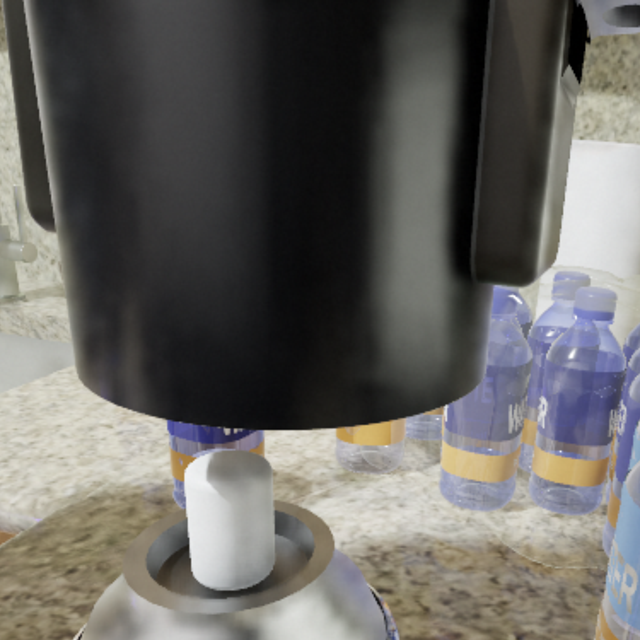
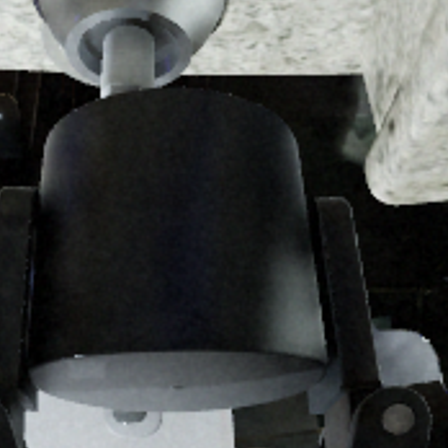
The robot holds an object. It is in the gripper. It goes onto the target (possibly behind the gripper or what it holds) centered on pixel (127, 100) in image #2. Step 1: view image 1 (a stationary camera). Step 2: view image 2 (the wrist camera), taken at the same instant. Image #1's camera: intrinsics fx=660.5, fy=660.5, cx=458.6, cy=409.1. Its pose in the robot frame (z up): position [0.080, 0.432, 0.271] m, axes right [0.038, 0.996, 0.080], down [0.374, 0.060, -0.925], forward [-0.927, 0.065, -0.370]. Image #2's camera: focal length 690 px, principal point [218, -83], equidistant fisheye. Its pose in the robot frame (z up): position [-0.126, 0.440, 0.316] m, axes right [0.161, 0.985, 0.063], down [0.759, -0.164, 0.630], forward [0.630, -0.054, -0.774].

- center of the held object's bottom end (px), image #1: [295, 355]
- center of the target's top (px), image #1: [229, 464]
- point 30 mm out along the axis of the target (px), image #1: [217, 251]
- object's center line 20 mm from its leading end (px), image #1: [293, 199]
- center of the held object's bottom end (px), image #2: [171, 161]
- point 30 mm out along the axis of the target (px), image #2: [124, 223]
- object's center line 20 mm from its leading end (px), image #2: [173, 251]
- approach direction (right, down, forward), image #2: [-0.06, -0.63, 0.77]
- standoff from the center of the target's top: 0.017 m
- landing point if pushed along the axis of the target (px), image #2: [169, 95]
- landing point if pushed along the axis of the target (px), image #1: [297, 467]
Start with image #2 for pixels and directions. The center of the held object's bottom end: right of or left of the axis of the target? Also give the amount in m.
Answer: 0.009 m right
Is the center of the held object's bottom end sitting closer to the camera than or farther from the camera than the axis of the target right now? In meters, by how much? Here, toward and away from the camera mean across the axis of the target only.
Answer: 0.002 m closer
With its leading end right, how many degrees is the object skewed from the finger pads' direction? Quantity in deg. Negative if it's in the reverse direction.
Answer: 0
